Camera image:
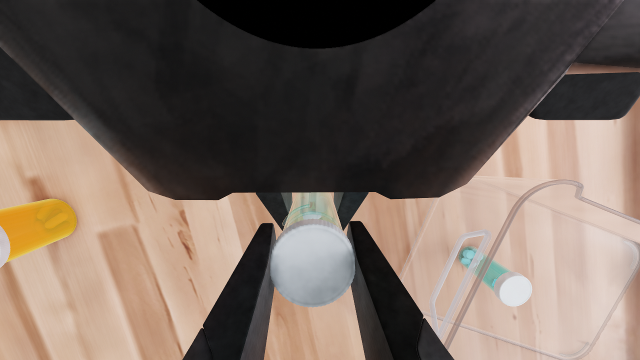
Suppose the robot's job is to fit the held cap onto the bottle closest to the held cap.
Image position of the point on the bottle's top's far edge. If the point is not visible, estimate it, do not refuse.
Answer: (313, 273)
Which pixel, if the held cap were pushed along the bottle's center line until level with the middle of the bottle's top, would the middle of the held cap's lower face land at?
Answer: (312, 247)
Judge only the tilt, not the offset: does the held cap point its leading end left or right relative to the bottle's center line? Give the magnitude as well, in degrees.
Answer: Left, 1 deg
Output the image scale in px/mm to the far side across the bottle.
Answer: 2.7
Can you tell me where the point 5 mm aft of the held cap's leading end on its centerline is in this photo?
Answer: (312, 264)
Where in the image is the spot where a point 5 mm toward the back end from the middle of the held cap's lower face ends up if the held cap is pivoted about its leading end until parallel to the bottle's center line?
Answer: (312, 265)
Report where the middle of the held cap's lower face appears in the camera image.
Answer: (312, 258)
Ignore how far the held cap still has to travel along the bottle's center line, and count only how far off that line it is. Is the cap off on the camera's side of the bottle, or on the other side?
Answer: the other side
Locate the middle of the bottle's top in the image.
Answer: (312, 242)
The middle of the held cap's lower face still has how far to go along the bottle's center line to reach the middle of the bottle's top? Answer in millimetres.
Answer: 8.5 mm
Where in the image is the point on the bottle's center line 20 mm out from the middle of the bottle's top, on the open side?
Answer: (313, 271)
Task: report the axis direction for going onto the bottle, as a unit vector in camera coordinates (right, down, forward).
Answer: [-0.03, -0.16, 0.99]
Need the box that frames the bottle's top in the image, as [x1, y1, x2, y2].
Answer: [280, 212, 344, 272]
